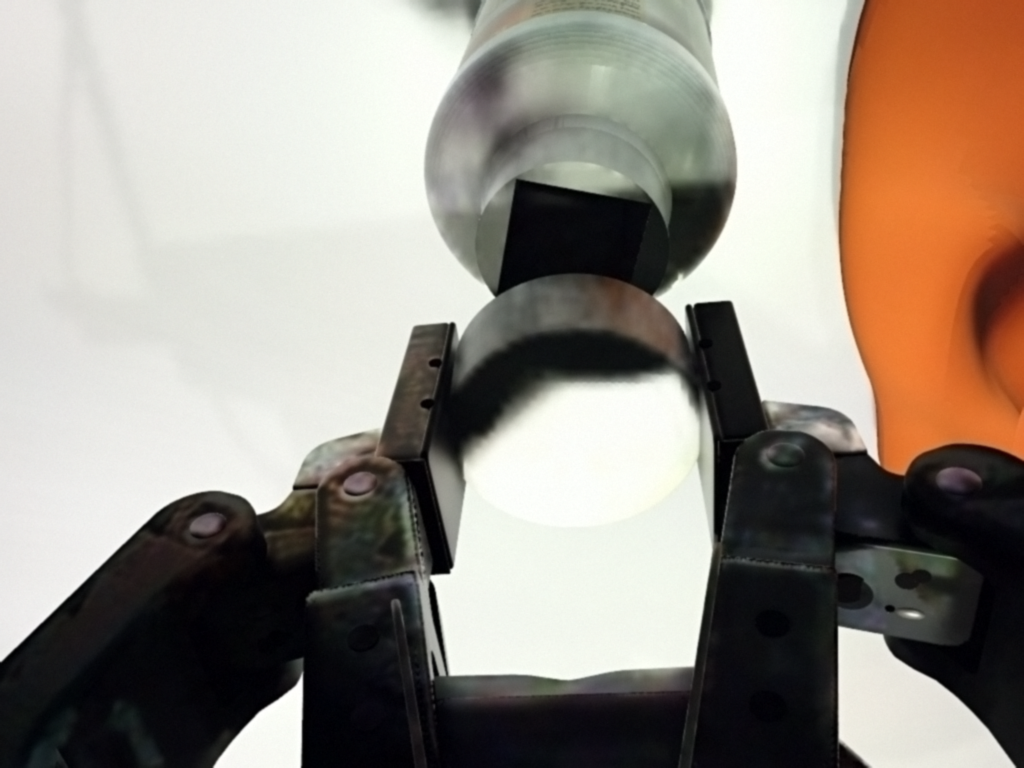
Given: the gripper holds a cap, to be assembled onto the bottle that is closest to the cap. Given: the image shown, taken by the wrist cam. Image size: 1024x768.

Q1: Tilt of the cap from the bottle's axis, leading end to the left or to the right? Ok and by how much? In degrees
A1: left, 4°
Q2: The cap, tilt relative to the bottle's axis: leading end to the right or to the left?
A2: left
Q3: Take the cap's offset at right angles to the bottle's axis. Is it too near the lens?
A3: No
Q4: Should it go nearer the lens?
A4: Yes
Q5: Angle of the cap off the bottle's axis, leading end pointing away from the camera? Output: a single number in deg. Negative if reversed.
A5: 1
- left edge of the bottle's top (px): (474, 244)
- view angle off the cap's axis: 37°
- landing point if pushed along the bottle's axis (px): (574, 348)
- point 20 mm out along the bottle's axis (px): (564, 323)
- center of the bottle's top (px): (571, 252)
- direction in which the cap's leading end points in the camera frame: [0.03, -0.60, 0.80]
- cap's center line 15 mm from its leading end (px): (574, 436)
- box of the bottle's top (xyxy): [475, 162, 669, 332]
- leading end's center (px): (572, 377)
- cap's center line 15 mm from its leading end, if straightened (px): (567, 437)
